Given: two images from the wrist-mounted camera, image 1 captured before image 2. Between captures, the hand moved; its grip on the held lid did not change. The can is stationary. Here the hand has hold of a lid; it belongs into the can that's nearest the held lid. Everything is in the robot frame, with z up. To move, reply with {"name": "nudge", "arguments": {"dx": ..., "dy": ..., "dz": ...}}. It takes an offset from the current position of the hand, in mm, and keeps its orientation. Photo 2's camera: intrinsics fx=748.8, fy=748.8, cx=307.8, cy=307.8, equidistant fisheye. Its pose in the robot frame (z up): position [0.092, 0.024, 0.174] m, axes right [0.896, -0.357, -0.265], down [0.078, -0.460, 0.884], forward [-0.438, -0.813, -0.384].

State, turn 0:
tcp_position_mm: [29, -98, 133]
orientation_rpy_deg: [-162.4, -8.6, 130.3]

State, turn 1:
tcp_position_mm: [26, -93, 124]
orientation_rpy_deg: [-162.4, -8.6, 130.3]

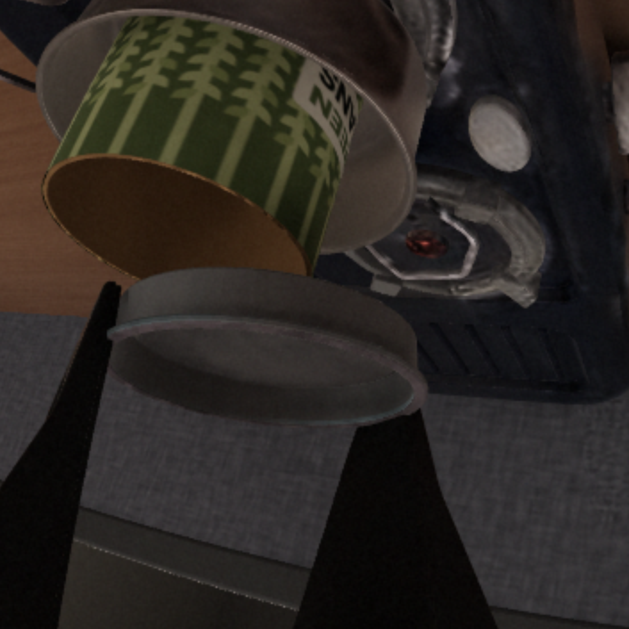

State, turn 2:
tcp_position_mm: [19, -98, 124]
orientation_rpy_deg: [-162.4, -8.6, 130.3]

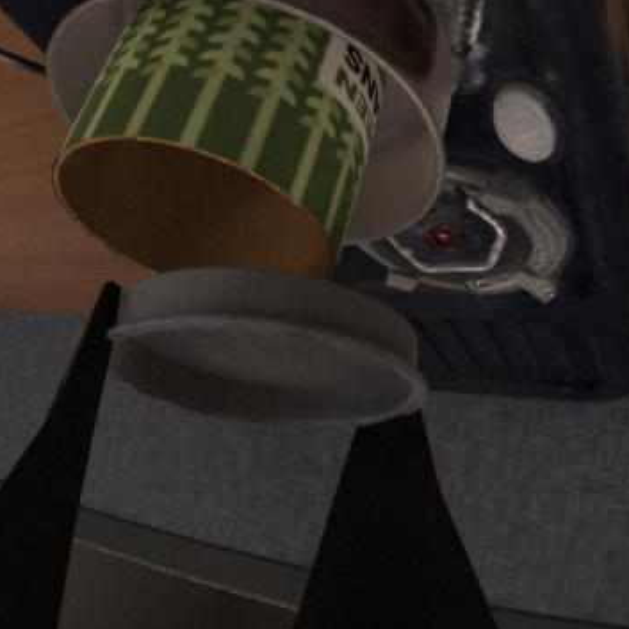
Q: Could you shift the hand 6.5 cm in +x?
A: {"name": "nudge", "arguments": {"dx": 65, "dy": 0, "dz": 0}}

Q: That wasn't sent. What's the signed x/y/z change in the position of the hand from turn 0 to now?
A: [-10, 0, -9]

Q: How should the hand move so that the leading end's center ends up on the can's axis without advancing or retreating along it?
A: {"name": "nudge", "arguments": {"dx": -20, "dy": 9, "dz": 0}}
